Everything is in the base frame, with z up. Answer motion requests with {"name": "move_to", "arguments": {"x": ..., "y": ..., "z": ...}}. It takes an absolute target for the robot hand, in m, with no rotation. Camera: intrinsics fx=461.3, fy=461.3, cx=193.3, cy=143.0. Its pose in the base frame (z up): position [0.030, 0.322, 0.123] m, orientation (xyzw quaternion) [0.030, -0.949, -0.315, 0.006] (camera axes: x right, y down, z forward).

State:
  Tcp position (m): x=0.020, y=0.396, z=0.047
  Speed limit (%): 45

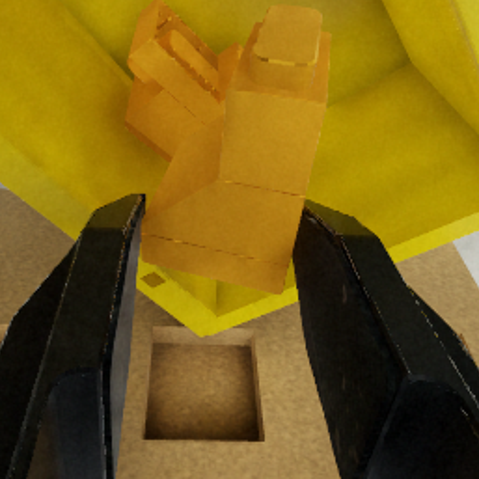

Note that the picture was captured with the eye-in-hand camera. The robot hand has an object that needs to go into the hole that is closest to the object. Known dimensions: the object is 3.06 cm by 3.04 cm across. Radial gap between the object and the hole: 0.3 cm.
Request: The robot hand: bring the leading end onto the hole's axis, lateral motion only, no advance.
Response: {"name": "move_to", "arguments": {"x": 0.023, "y": 0.396, "z": 0.048}}
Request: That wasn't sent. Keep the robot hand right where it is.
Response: {"name": "move_to", "arguments": {"x": 0.020, "y": 0.396, "z": 0.047}}
